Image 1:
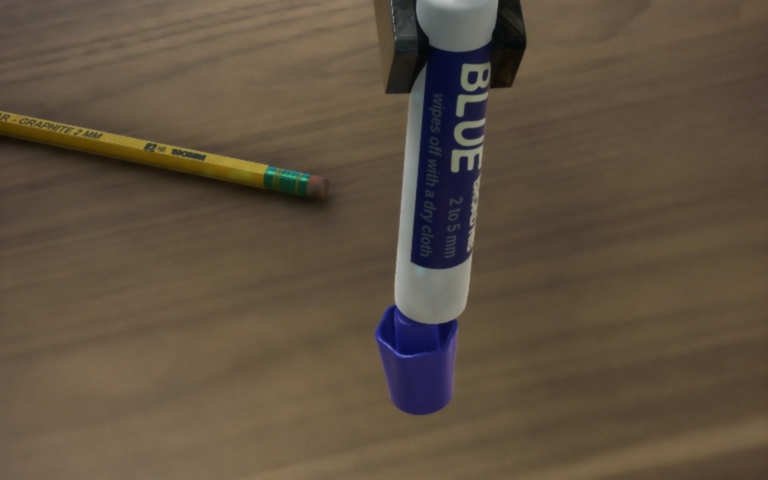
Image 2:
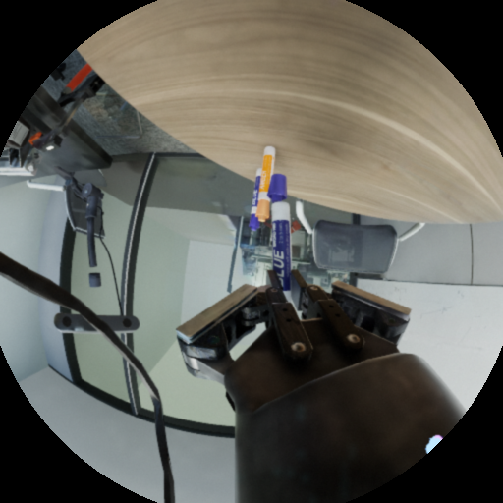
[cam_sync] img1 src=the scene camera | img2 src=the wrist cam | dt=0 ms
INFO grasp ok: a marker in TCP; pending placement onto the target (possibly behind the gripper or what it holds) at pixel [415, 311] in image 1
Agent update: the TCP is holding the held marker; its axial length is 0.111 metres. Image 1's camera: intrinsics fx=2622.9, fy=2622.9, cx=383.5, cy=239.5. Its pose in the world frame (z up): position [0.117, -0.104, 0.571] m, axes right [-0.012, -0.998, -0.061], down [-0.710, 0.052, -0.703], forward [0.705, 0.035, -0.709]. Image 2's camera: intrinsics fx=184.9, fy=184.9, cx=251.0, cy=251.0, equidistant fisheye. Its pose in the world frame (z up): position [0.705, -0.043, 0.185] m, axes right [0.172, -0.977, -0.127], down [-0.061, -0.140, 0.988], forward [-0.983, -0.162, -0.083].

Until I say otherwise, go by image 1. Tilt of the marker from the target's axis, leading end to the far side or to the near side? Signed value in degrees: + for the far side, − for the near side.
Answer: -4

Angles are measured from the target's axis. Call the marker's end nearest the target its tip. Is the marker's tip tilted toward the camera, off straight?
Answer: Yes.

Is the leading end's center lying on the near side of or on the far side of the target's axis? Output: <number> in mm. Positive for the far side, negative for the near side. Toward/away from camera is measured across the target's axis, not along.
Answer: 1.3

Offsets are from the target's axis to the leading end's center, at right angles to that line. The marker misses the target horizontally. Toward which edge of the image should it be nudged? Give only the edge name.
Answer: left

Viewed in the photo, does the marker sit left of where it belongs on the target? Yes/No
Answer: No
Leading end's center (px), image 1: (430, 299)
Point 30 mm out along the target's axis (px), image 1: (408, 221)
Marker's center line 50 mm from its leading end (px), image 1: (445, 135)
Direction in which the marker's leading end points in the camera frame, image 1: [-0.05, 0.75, 0.66]
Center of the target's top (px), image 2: (276, 202)
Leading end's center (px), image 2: (280, 205)
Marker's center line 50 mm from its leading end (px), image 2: (282, 256)
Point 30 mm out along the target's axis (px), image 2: (273, 232)
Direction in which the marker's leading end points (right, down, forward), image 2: [0.00, -0.99, 0.13]
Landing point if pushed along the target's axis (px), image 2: (280, 203)
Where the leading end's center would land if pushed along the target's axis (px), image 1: (430, 306)
